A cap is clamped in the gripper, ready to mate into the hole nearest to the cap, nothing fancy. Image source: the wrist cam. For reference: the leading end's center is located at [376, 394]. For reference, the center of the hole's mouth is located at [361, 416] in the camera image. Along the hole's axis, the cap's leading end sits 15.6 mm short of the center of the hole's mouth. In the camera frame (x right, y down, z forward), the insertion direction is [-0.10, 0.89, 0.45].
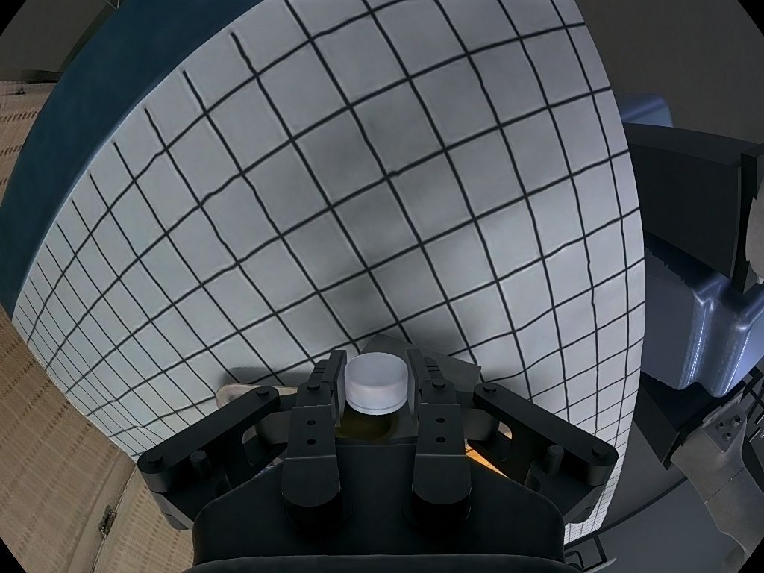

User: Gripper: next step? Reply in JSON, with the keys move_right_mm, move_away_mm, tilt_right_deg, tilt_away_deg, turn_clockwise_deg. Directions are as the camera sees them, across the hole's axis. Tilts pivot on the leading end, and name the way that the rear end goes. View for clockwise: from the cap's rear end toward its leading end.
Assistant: {"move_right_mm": -6.2, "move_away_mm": -2.1, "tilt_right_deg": 7, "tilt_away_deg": -8, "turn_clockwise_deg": 0}
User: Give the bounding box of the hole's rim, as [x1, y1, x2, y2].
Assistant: [330, 393, 392, 441]
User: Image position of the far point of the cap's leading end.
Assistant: [378, 377]
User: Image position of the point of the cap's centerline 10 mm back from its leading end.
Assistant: [376, 378]
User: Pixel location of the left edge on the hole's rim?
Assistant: [330, 411]
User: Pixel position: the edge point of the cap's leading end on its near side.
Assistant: [374, 415]
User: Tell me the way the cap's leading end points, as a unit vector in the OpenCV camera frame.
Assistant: [0.01, 0.95, 0.32]
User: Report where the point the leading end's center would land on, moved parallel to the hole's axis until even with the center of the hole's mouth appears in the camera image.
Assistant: [373, 414]
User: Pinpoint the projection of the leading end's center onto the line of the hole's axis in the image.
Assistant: [363, 396]
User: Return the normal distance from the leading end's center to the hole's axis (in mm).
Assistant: 6.5
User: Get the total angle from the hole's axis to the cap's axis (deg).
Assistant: 10
